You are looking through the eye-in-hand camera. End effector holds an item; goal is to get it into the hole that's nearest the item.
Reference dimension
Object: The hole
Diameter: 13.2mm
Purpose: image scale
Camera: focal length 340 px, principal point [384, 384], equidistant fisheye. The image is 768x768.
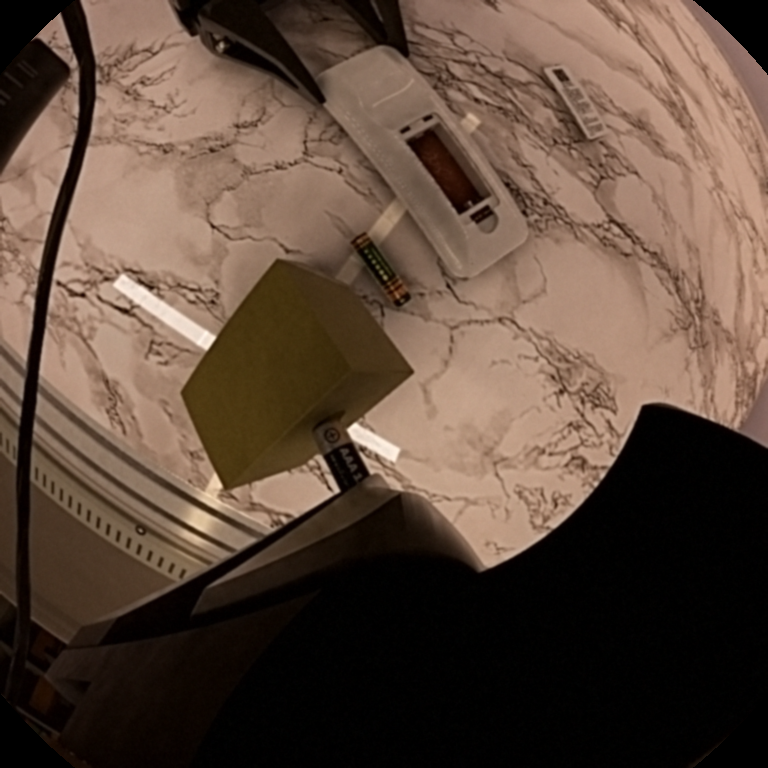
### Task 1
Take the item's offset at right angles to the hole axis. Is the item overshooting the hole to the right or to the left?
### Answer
left
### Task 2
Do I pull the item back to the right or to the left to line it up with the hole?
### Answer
right
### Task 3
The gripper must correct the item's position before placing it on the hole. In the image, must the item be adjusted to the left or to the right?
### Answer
To the right
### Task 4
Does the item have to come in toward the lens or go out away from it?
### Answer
out
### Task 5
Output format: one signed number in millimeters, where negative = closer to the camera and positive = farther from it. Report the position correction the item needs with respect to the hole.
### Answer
9
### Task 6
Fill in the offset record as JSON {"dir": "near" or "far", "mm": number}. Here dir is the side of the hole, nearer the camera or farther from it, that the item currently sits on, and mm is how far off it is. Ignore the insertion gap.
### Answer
{"dir": "near", "mm": 9}
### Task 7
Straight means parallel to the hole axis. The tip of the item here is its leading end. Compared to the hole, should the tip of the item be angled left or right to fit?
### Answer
Left.
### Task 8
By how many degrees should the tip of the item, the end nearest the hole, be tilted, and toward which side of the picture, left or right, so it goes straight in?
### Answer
6° to the left
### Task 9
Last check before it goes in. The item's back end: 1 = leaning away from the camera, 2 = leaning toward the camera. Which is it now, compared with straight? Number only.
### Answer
2
